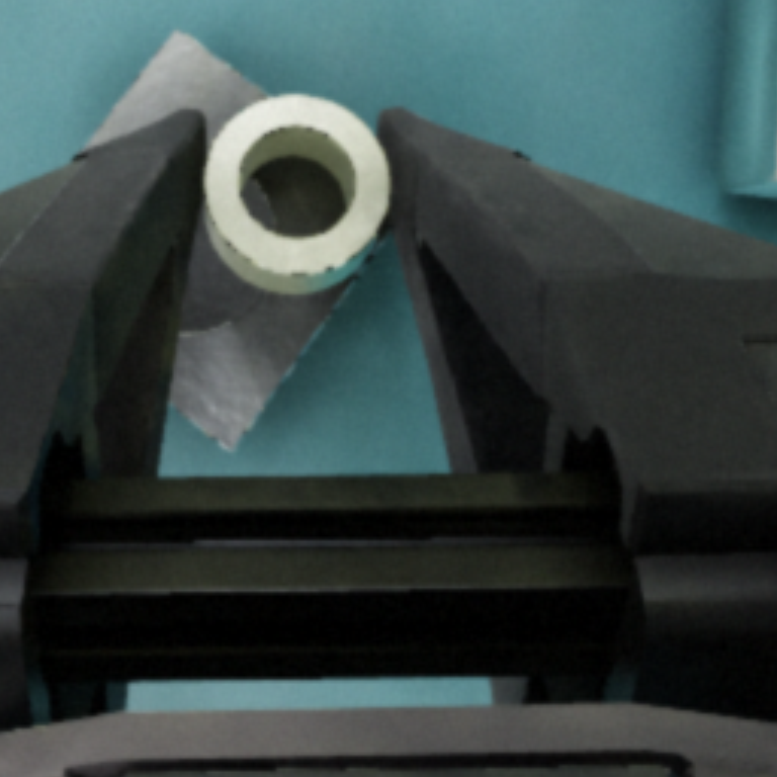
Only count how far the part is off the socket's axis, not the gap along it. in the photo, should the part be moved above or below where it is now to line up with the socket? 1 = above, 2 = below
2
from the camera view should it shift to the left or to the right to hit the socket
to the left
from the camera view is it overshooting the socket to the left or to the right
to the right
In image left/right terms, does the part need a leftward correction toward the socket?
Yes
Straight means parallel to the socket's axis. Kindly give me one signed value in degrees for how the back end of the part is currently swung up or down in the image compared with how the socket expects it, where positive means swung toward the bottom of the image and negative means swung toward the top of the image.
-14°
